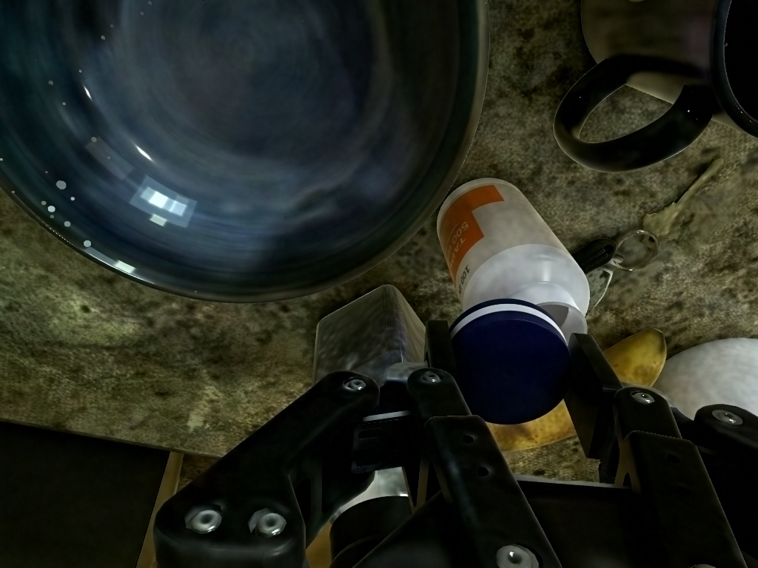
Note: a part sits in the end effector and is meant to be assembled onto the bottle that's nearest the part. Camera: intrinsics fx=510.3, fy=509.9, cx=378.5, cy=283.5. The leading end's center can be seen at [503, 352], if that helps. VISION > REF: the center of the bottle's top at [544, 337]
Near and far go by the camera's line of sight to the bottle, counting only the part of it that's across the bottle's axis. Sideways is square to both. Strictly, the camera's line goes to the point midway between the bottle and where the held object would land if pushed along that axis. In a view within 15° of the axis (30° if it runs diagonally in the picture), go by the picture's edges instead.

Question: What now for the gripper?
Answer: Tilt the part's tail end 4° right and 11° to the far side, pivoting on its leading end. Shift the part 14.9 mm right and 15.2 mm to the far side. Then slide it straight on.

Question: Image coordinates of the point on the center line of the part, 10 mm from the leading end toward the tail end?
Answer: [506, 368]

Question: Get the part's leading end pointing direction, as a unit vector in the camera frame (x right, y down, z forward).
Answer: [0.10, -0.40, 0.91]

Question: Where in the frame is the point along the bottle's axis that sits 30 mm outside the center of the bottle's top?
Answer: [575, 394]

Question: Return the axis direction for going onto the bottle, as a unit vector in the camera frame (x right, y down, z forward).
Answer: [-0.05, -0.52, 0.85]

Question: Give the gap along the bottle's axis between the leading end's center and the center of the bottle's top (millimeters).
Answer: 15.7 mm

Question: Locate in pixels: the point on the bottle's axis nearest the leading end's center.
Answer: [559, 365]

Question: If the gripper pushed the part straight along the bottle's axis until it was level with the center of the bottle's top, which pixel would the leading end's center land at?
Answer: [491, 324]
